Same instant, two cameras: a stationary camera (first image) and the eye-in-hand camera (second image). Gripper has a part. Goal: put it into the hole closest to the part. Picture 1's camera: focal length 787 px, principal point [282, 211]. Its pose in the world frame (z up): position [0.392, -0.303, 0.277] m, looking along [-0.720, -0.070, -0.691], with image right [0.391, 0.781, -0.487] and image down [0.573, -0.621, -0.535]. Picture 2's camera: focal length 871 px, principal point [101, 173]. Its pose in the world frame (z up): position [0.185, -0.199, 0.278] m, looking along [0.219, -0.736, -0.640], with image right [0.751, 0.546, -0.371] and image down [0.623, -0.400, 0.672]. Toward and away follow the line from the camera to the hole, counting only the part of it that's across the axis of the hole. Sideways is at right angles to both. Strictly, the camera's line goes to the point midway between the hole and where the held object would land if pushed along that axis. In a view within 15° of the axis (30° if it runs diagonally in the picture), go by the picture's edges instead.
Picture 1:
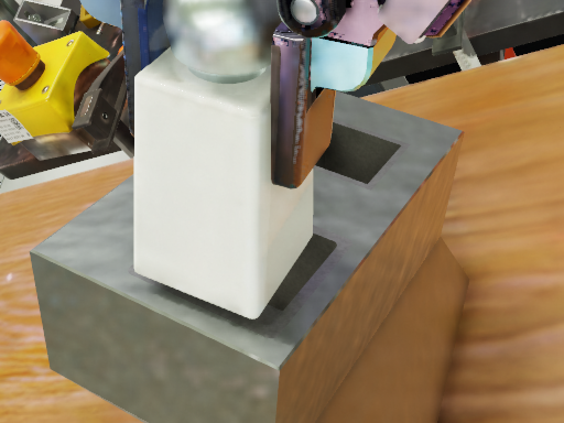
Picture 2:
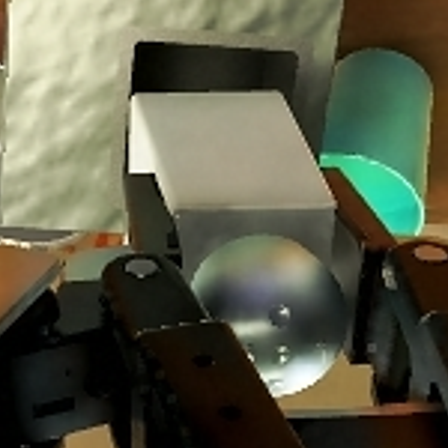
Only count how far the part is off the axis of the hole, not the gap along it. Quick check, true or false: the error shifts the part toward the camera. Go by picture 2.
False
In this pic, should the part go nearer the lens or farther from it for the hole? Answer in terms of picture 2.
Nearer
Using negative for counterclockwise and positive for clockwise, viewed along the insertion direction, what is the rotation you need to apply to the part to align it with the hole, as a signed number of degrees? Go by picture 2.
+5°
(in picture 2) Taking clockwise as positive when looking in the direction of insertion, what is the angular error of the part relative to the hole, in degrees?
-5°
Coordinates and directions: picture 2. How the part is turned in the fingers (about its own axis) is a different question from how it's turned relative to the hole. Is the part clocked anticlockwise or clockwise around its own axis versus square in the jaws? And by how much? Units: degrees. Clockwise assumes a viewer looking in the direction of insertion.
1 degree clockwise
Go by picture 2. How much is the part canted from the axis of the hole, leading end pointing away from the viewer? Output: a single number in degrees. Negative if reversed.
-4
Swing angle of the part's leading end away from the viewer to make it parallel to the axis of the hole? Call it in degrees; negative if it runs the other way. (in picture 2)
4
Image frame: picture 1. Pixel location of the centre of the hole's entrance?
[244, 256]
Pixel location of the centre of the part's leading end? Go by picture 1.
[226, 253]
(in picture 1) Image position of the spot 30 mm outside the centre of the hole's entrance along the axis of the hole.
[247, 163]
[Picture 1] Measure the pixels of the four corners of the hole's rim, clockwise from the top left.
[142, 269], [223, 197], [339, 243], [269, 327]
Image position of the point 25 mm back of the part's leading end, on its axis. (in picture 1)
[226, 178]
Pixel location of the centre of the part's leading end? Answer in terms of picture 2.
[203, 162]
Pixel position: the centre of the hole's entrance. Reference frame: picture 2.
[208, 126]
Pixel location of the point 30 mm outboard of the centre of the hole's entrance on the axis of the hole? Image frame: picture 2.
[227, 164]
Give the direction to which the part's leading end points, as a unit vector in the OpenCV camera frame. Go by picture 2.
[-0.04, -0.38, 0.92]
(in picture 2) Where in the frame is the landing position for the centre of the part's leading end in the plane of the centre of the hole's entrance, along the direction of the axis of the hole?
[200, 155]
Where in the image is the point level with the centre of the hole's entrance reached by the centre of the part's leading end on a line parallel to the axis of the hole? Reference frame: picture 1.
[226, 269]
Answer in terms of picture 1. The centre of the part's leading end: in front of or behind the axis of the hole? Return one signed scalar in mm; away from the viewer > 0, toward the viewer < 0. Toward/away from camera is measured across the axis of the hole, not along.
-6
